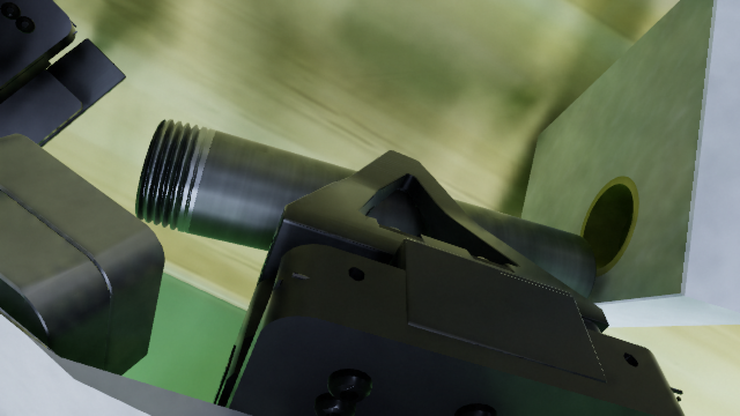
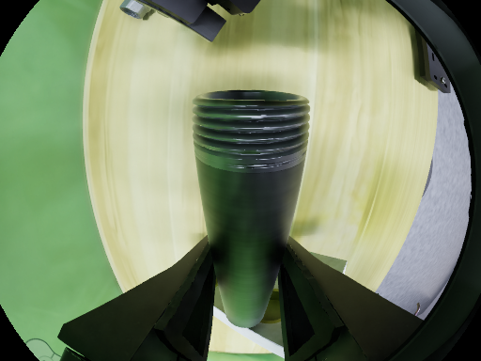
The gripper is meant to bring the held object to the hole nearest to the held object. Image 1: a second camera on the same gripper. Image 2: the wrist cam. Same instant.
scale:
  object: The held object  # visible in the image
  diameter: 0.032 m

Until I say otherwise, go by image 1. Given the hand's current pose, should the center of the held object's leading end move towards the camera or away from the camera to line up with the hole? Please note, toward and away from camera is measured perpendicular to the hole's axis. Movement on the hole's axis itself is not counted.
Towards
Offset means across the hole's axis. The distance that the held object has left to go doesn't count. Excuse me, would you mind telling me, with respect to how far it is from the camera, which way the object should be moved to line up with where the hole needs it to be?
Nearer the camera
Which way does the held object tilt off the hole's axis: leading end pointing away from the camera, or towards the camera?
Away
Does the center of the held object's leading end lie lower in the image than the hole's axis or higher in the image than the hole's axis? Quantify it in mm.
22 mm lower
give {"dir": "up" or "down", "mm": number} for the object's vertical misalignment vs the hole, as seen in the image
{"dir": "down", "mm": 22}
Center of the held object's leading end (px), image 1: (565, 274)
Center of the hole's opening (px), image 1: (605, 226)
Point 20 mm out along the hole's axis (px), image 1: (553, 210)
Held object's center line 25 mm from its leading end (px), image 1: (510, 260)
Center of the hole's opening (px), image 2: (270, 305)
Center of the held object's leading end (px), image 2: (244, 310)
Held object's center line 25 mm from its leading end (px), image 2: (245, 299)
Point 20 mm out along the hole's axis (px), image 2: (269, 291)
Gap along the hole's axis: 6 mm
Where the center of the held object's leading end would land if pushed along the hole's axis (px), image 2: (245, 314)
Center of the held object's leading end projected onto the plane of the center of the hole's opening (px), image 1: (580, 279)
